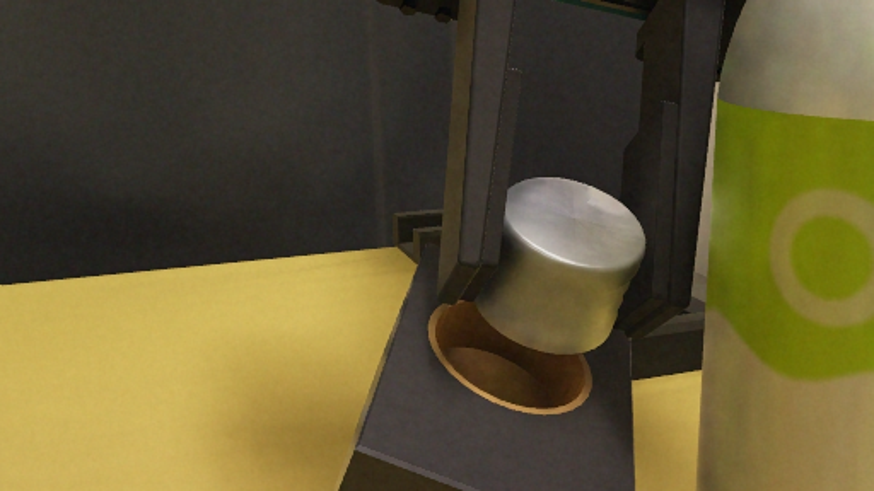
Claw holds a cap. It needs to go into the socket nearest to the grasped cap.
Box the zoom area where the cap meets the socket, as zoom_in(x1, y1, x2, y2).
zoom_in(390, 201, 680, 491)
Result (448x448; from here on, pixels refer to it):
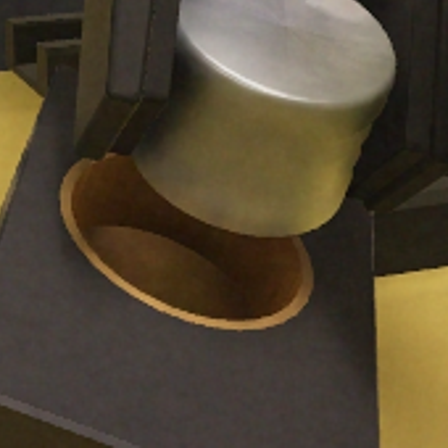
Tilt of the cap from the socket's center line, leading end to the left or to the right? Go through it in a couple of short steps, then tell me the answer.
Leading end at (234, 164)
20 mm back along its center line: (280, 41)
If it were straight, that would be at (295, 38)
The difference has a component of 12.5 px to the left
At about 8.24 px/mm, that's 12.5 / 8.24 = 1.5 mm
Its rear end leans asin(1.5 / 20) = 4° that way, so its leading end points to the right
Final answer: Right
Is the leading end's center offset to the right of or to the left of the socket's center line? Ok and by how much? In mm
Right, 1.5 mm
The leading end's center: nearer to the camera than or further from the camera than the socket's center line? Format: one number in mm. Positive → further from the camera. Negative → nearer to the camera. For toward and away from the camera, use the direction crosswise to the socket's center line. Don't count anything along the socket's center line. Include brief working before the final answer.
Leading end at (234, 164), socket at (187, 232)
Gap along the axis ≈ 11.1 mm
Pushed straight in, it lands at (202, 228)
Its miss has a component of 10.0 px further from the camera
Scale that way ≈ 4.2 px/mm
Offset = 10.0 / 4.2 = 2.4 mm
Final answer: 2.4
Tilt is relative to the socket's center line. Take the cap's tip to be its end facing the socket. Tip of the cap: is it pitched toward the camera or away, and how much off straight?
Away, 7°
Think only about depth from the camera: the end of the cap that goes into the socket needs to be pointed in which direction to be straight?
Toward the camera
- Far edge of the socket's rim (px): (216, 174)
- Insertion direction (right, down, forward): [-0.32, 0.80, 0.50]
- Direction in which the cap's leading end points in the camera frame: [-0.22, 0.78, 0.58]
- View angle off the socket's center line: 56°
